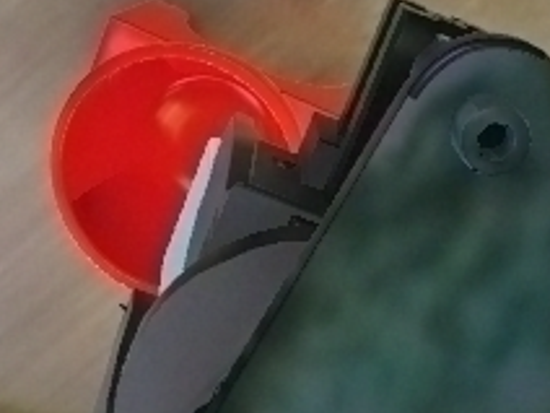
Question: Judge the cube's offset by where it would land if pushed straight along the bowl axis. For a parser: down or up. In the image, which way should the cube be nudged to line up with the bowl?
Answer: up
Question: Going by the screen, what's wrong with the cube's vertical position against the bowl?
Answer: It's low
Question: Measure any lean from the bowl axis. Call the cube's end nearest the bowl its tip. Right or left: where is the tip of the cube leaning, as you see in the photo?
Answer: left
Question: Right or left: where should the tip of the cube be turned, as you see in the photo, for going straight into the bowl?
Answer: right
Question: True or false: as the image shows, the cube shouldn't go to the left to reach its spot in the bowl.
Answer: False
